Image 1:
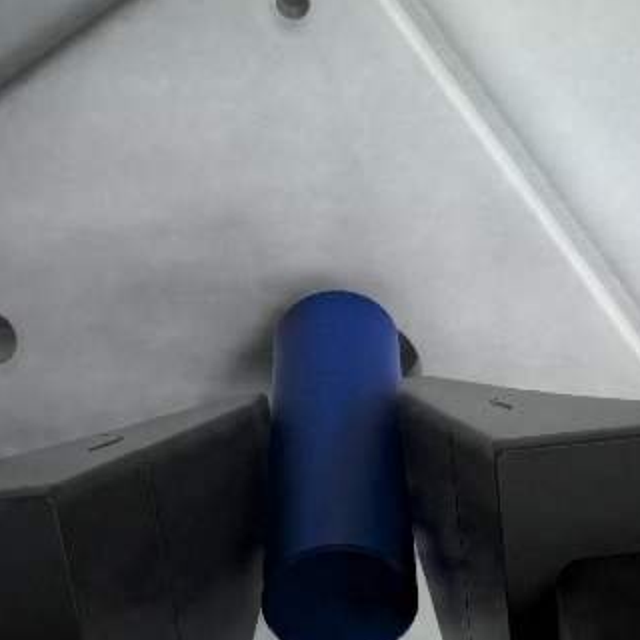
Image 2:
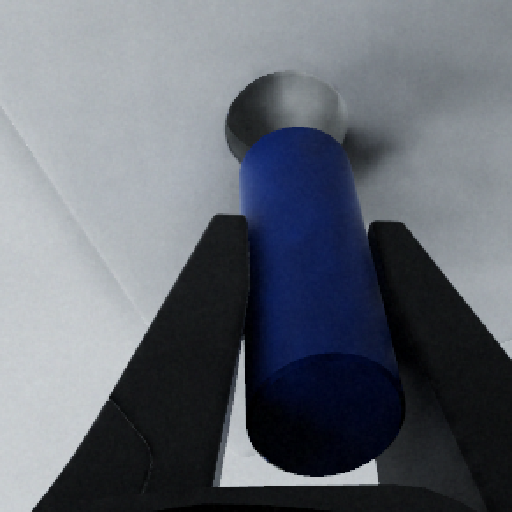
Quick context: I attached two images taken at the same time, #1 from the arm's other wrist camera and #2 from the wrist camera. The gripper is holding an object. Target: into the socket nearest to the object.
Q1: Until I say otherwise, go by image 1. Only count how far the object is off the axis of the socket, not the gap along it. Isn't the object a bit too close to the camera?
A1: Yes

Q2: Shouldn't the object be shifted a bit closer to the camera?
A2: No

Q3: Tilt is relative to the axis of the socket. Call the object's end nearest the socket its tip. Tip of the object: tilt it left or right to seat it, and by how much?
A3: Right by 4°

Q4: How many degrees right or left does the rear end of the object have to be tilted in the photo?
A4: 4° left.
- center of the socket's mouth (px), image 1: (355, 372)
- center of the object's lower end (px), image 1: (336, 341)
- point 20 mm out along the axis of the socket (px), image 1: (348, 464)
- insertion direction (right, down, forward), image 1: [0.03, -0.53, 0.85]
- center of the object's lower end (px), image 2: (295, 174)
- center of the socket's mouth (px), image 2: (287, 126)
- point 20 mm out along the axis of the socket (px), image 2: (305, 202)
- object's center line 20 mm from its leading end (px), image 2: (305, 254)
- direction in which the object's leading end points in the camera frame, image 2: [-0.17, -0.41, 0.90]
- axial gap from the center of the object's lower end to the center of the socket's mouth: 2.3 mm
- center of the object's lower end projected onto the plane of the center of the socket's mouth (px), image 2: (293, 166)
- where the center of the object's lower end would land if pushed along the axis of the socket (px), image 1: (337, 331)

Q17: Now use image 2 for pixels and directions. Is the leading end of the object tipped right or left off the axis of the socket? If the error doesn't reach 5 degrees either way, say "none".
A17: none

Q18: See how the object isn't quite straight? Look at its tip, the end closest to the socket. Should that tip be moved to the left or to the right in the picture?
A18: Left
